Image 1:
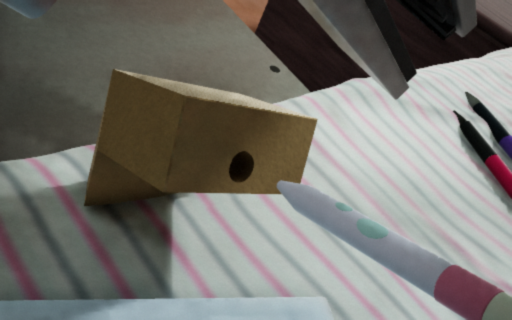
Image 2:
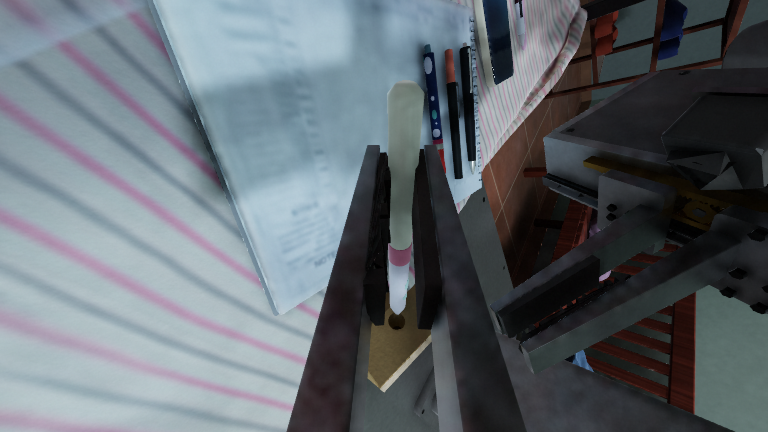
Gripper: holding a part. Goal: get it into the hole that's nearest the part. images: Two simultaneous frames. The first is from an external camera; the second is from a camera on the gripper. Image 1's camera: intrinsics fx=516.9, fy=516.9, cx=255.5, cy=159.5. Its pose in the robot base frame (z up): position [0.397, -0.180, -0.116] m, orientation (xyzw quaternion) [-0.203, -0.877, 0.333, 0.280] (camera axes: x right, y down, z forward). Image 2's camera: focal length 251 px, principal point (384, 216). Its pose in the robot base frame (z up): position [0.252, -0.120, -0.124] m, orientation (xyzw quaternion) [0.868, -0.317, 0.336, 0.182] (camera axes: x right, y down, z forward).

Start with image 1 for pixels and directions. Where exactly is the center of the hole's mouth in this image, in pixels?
(241, 166)

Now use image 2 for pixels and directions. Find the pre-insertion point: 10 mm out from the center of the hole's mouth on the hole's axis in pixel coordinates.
(396, 317)

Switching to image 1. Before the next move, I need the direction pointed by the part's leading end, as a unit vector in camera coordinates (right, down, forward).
[-0.58, -0.33, 0.75]

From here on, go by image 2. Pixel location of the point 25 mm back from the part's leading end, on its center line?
(398, 294)

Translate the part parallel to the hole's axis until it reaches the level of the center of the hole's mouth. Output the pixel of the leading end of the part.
(397, 321)

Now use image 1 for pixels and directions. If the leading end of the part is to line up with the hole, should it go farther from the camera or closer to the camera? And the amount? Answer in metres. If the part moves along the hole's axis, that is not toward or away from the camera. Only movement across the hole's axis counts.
0.001 m farther

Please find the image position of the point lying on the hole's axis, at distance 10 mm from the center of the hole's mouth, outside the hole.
(260, 175)

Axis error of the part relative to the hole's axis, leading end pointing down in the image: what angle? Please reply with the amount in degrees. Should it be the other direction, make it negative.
-3

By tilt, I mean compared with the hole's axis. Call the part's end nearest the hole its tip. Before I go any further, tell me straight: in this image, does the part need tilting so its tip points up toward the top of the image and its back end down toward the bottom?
No

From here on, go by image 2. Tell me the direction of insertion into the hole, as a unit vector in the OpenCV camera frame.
[0.05, 0.60, 0.80]

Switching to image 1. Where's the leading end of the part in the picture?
(280, 184)

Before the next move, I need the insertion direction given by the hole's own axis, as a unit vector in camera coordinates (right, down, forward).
[-0.65, -0.29, 0.71]

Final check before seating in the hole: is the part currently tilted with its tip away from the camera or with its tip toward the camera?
It is tilted with its tip 3° away from the camera.

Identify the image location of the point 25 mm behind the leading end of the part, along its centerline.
(334, 216)

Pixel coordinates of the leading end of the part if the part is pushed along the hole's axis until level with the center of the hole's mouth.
(240, 165)

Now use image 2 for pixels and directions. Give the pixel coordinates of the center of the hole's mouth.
(396, 321)

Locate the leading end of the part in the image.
(397, 312)
